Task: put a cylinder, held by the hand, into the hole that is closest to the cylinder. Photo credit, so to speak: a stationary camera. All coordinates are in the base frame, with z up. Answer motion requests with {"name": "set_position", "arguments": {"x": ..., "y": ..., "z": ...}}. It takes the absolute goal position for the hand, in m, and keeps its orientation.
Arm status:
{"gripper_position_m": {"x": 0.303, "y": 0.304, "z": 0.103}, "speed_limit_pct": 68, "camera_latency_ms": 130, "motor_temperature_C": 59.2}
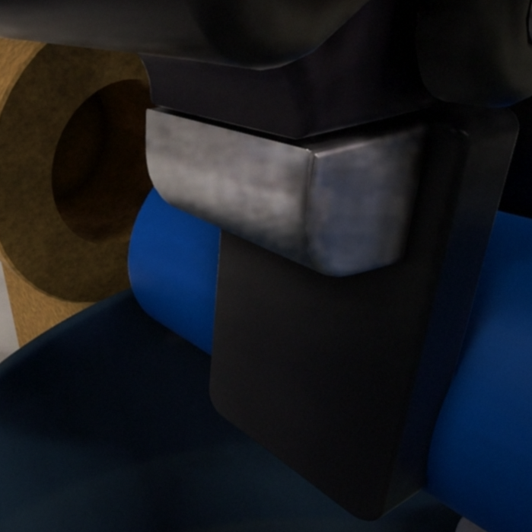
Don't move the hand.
{"name": "set_position", "arguments": {"x": 0.303, "y": 0.304, "z": 0.103}}
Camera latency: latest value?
130 ms
